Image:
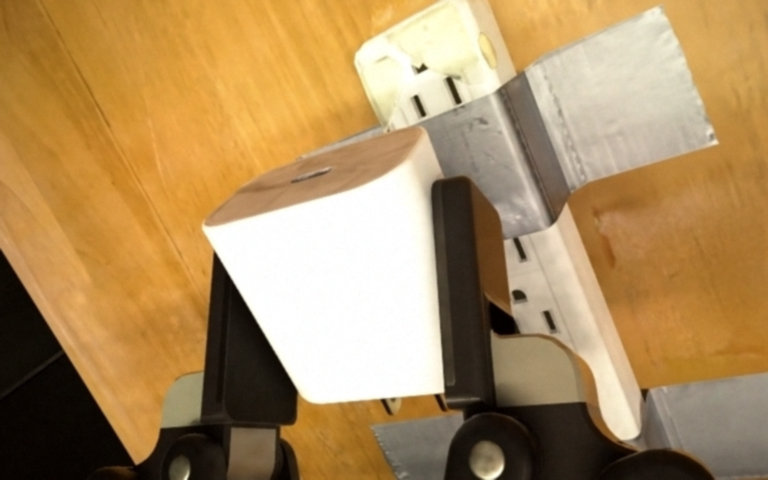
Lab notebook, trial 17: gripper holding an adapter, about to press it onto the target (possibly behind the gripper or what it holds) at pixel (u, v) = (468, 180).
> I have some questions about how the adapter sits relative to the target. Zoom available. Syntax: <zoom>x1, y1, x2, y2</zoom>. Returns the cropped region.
<zoom>230, 0, 670, 440</zoom>
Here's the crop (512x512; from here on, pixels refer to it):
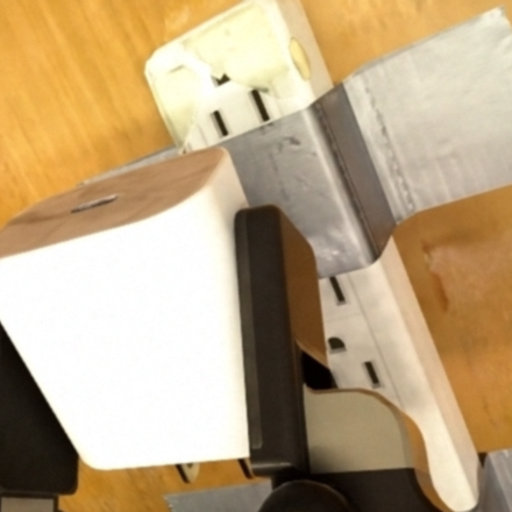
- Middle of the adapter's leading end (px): (171, 273)
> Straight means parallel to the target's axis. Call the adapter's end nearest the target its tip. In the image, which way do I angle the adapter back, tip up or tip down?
Tip down
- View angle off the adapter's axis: 35 degrees
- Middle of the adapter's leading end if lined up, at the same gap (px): (171, 319)
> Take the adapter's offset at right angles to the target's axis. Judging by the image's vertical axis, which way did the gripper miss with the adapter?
Up
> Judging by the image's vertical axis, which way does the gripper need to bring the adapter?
Down
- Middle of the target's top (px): (276, 209)
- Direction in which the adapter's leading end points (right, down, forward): [0.28, -0.51, 0.82]
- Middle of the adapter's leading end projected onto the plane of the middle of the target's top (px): (279, 176)
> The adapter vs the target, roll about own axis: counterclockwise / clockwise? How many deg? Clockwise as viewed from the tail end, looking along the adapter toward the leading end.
6 degrees clockwise
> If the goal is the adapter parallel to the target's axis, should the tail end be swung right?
No
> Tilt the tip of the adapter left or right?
Right
